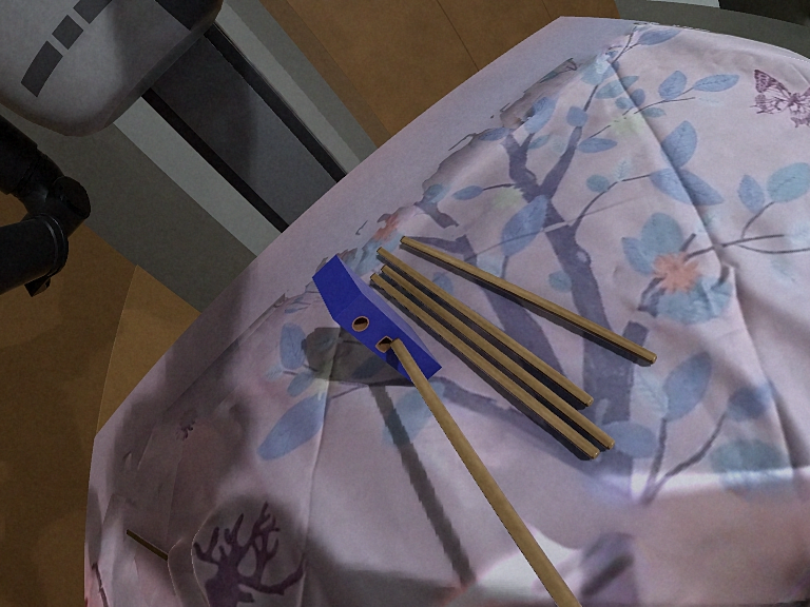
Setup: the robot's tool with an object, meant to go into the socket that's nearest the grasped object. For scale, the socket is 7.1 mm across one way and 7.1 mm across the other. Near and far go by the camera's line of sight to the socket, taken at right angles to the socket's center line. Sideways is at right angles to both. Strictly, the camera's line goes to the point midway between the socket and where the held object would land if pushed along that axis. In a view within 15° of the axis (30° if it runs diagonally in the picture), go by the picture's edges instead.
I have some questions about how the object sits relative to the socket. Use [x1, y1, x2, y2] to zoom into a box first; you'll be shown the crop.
[340, 280, 450, 390]
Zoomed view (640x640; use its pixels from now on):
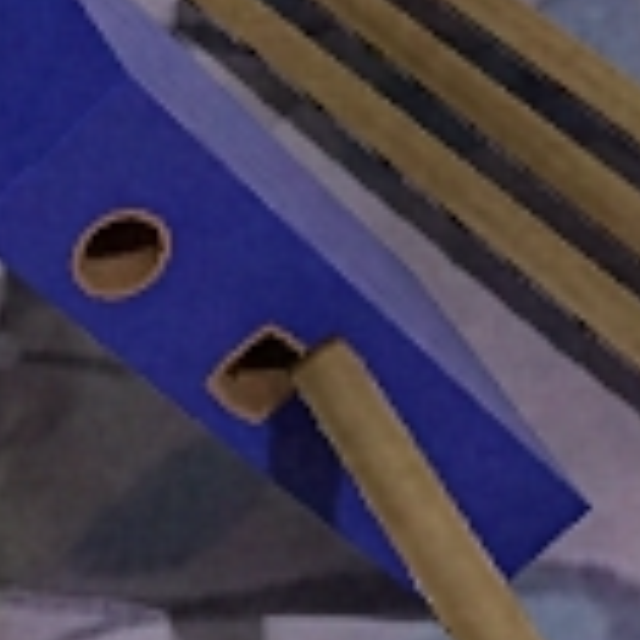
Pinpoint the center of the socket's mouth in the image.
(262, 374)
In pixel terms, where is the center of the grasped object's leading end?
(322, 363)
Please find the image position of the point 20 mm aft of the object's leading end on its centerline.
(408, 499)
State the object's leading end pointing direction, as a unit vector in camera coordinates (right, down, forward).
[-0.36, -0.47, 0.81]
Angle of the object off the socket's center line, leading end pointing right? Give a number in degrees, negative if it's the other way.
1
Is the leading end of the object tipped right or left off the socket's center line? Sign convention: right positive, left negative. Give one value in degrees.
1
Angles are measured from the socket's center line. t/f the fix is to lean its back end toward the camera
false
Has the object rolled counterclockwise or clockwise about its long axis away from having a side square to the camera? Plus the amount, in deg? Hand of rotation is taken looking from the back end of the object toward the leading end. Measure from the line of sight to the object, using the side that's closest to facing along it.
Unclear from this view: somewhere between 0 degrees and 30 degrees counterclockwise. A closer look or another angle would help.
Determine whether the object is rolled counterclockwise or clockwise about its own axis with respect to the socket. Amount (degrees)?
Can't tell exactly from this view: probably between 26 degrees clockwise and 4 degrees counterclockwise. A closer look or another angle would help.
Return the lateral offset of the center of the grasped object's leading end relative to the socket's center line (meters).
0.0049
